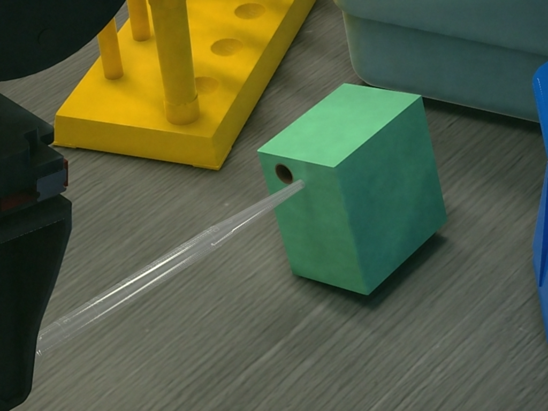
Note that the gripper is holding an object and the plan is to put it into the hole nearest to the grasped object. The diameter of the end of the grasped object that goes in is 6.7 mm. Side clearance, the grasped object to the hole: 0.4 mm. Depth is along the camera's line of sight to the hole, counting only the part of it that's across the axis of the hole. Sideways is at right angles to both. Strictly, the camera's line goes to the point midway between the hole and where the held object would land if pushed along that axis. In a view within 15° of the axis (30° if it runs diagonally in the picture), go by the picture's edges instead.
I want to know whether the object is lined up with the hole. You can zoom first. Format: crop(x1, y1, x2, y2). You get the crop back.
crop(260, 140, 360, 240)
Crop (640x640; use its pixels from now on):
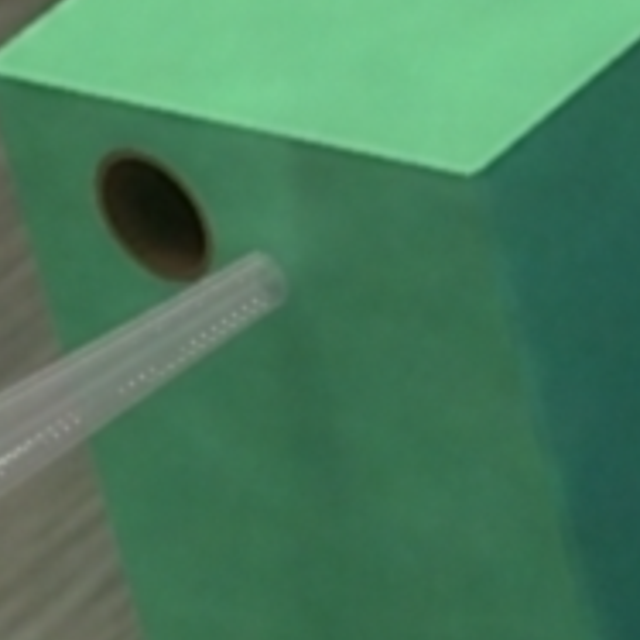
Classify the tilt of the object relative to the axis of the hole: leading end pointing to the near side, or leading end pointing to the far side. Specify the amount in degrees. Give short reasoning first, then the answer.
If it were straight, the object would be seen about 54° from end-on
It's seen about 55° from end-on
Its back end leans 55 - 54 = 1° to the far side, so its leading end points to the near side
Answer: Near side, 1°
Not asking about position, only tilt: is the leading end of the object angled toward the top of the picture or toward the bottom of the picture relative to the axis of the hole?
Down
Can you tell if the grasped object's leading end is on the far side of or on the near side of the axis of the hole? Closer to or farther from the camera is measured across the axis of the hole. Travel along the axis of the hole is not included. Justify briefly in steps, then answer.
Leading end at (267, 277), hole at (153, 216)
Gap along the axis ≈ 0.9 mm
Pushed straight in, it lands at (277, 269)
Its miss has a component of 62.8 px to the near side
Scale that way ≈ 10.66 px/mm
Offset = 62.8 / 10.66 = 5.9 mm
Answer: Near side
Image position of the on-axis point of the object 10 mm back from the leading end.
(137, 357)
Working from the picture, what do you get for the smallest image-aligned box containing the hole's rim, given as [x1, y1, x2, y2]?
[101, 158, 205, 274]
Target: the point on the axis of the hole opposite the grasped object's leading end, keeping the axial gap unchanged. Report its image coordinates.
(143, 224)
